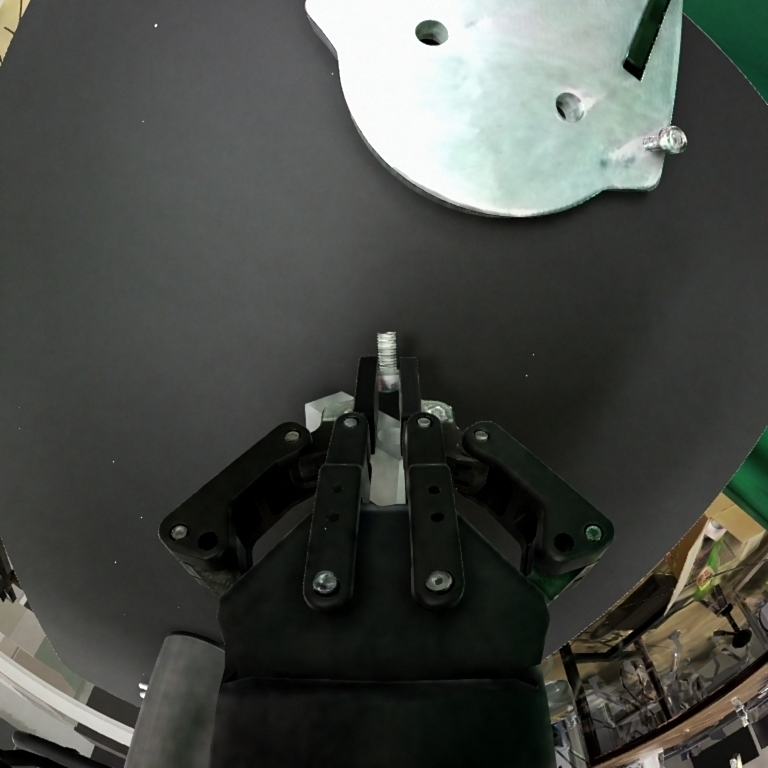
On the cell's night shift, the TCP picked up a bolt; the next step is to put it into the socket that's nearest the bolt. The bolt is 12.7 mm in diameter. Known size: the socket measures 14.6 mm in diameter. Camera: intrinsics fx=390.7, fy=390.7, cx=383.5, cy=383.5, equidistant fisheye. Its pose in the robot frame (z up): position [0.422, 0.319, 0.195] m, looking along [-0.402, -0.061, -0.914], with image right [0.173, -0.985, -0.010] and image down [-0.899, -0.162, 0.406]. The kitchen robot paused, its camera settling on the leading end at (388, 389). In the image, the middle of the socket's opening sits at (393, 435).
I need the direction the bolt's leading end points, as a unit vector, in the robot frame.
[-0.96, -0.20, 0.19]
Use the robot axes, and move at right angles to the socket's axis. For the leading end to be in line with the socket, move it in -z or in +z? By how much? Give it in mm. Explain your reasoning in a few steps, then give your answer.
Move right ≈ 3.3 mm, along [0.14, -0.99, 0.03]
Move away from the camera ≈ -2.1 mm, along [0.00, -0.03, -1.00]
z: 3.3 × 0.03 + -2.1 × -1.0 = 2.2 mm
So: 2.2 mm +z
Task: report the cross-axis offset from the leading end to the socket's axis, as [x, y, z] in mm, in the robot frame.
[0.4, -3.3, 2.2]
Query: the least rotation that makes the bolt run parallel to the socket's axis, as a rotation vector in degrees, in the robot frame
[2, -11, -4]
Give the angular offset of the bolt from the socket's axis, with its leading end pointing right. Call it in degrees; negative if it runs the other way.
4
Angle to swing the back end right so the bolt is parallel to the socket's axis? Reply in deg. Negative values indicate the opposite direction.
4
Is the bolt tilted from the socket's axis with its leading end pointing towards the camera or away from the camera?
Towards
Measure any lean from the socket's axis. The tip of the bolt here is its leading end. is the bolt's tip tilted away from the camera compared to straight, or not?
no
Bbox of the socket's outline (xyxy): [377, 427, 409, 444]
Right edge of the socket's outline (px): (409, 436)
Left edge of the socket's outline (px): (377, 434)
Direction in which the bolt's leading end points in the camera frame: [0.03, 0.97, 0.22]
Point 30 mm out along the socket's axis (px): (397, 373)
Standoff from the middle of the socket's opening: 21.7 mm
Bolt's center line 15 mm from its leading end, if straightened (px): (389, 356)
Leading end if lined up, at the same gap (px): (396, 391)
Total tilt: 12°
